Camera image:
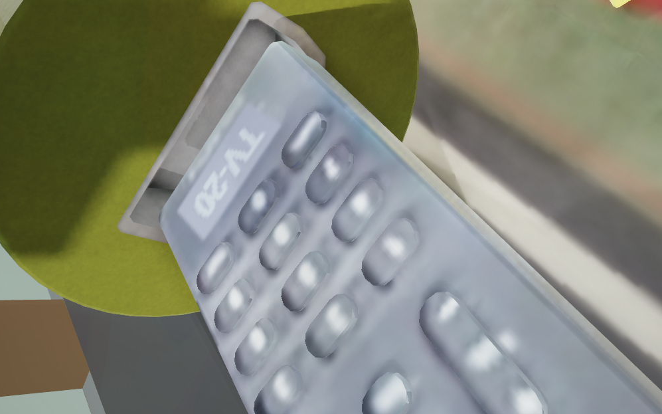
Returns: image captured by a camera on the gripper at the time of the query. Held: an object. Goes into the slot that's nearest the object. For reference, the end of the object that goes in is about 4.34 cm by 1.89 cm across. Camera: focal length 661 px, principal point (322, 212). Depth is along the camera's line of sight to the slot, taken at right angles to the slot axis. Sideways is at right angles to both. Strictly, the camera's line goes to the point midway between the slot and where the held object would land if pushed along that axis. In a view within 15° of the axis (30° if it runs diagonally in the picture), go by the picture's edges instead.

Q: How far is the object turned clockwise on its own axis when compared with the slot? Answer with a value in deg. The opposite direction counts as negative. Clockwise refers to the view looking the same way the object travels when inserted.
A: -0.3
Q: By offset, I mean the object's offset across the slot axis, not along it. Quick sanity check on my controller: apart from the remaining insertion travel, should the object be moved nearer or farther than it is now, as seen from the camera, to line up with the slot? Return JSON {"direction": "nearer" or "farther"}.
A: {"direction": "farther"}
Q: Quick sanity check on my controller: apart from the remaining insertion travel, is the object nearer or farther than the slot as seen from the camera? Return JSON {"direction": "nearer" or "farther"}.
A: {"direction": "nearer"}
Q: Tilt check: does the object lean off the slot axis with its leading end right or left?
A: right
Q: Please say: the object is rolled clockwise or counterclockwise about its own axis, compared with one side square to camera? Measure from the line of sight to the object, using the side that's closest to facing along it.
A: counterclockwise
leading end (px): (249, 147)
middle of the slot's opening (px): (232, 141)
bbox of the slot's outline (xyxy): [131, 21, 314, 233]
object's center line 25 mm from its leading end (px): (304, 223)
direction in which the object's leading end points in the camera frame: [-0.44, -0.59, 0.67]
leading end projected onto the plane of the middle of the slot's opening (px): (234, 130)
